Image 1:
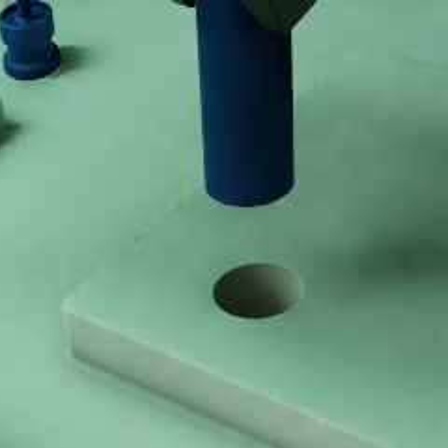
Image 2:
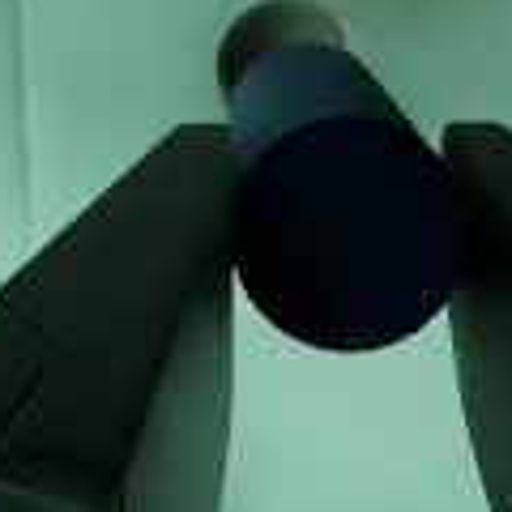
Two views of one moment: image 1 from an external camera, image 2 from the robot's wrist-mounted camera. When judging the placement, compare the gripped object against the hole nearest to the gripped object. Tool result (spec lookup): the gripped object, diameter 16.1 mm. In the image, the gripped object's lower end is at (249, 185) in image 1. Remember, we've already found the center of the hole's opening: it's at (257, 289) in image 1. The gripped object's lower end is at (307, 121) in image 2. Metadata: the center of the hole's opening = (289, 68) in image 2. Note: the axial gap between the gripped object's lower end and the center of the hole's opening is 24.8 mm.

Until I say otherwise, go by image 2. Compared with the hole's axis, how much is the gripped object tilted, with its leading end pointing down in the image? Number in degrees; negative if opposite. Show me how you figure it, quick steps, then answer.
Leading end at (307, 121)
30 mm back along its center line: (329, 179)
If it were straight, that would be at (342, 212)
The difference has a component of 32.2 px up in the image
At about 12.1 px/mm, that's 32.2 / 12.1 = 2.7 mm
Its tail end leans asin(2.7 / 30) = 5° that way, so its leading end points down in the image
So: 5
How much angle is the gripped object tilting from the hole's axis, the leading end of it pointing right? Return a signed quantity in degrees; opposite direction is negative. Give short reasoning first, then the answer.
Leading end at (307, 121)
30 mm back along its center line: (329, 179)
If it were straight, that would be at (342, 212)
The difference has a component of 13.8 px left
At about 12.39 px/mm, that's 13.8 / 12.39 = 1.1 mm
Its tail end leans asin(1.1 / 30) = 2° that way, so its leading end points right
So: 2
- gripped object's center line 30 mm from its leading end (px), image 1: (244, 36)
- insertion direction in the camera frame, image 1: [0.20, 0.72, 0.67]
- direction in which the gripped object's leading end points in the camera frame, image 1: [0.16, 0.78, 0.61]
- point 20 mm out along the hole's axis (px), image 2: (304, 108)
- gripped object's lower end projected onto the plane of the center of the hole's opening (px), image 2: (287, 69)
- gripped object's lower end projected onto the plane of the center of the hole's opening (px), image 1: (256, 289)
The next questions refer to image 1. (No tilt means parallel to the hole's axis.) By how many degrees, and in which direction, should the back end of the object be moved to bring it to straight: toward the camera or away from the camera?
5°, toward the camera
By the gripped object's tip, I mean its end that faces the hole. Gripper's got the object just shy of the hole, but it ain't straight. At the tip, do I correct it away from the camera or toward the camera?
Away
